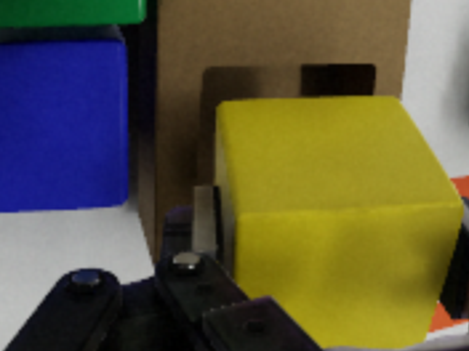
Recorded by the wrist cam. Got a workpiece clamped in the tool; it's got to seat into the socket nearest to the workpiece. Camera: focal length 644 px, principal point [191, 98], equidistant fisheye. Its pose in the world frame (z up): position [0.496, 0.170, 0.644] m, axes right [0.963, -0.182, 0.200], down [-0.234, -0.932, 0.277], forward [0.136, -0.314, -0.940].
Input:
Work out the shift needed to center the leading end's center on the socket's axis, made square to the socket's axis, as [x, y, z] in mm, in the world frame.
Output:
[0.4, 0.7, 0.0]

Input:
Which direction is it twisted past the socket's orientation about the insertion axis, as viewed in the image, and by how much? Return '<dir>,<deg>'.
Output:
counterclockwise,4

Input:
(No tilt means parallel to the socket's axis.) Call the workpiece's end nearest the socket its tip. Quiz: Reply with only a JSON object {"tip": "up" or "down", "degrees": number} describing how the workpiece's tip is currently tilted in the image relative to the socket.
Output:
{"tip": "up", "degrees": 12}

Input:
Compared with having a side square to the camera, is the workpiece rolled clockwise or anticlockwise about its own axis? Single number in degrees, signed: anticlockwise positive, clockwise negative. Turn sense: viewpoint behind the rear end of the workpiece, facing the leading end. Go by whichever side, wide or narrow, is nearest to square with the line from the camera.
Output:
-17

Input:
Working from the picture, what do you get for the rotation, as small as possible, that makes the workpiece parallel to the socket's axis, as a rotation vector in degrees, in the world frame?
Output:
[-10, 13, 0]

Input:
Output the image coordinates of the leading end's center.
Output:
[302, 172]

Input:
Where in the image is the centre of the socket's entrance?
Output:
[286, 151]

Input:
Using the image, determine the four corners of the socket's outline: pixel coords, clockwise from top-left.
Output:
[201, 65], [377, 63], [357, 223], [194, 238]

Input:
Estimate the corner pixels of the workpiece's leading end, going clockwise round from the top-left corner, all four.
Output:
[214, 96], [399, 93], [374, 234], [214, 241]

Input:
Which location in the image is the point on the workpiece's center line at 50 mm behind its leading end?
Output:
[336, 299]

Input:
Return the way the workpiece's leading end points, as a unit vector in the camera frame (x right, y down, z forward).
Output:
[-0.01, -0.47, 0.88]

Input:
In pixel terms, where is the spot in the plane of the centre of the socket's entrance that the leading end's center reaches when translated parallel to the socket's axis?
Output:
[285, 154]

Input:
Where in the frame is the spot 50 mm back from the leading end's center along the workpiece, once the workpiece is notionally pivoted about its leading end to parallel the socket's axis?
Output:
[382, 258]

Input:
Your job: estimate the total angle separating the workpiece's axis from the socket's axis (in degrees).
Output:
16 degrees
